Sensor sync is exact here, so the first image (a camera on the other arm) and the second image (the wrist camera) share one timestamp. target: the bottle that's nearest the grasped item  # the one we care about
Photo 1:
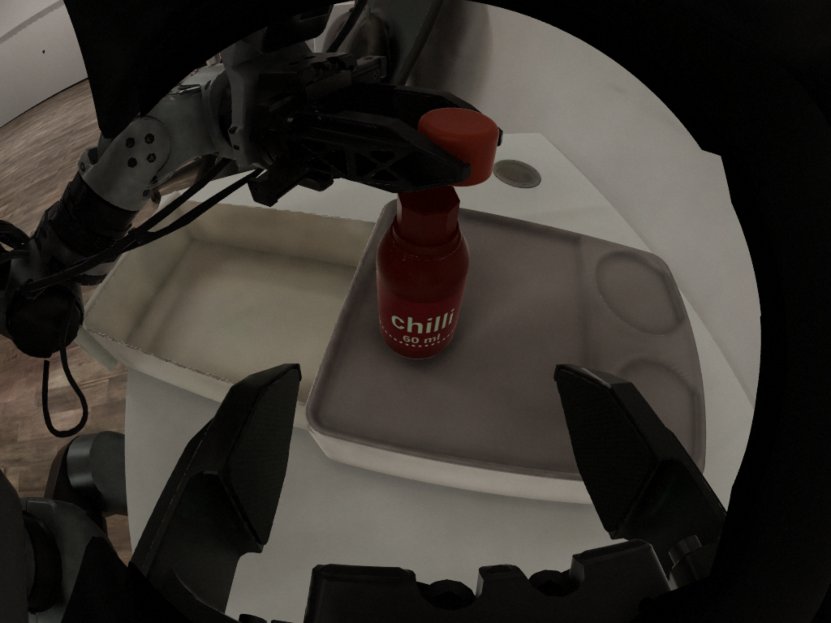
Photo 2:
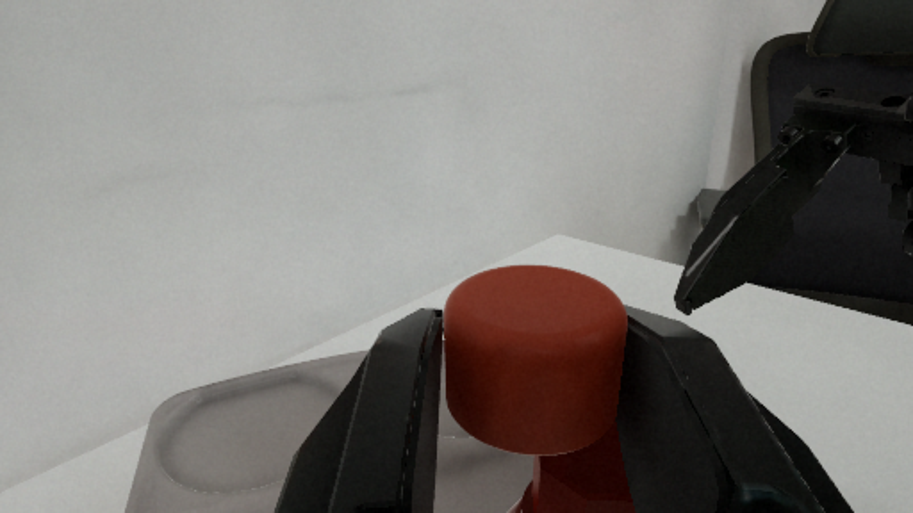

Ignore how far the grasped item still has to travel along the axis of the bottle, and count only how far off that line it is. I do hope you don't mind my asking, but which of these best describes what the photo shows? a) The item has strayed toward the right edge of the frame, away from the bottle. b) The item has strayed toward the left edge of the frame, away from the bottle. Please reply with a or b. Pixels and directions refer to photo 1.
a

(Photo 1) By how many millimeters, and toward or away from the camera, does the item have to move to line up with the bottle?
10.6 mm toward the camera.

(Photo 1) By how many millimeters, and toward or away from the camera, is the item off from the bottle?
10.6 mm away from the camera.

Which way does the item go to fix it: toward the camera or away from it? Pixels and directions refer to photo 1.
Toward the camera, 10.6 mm.
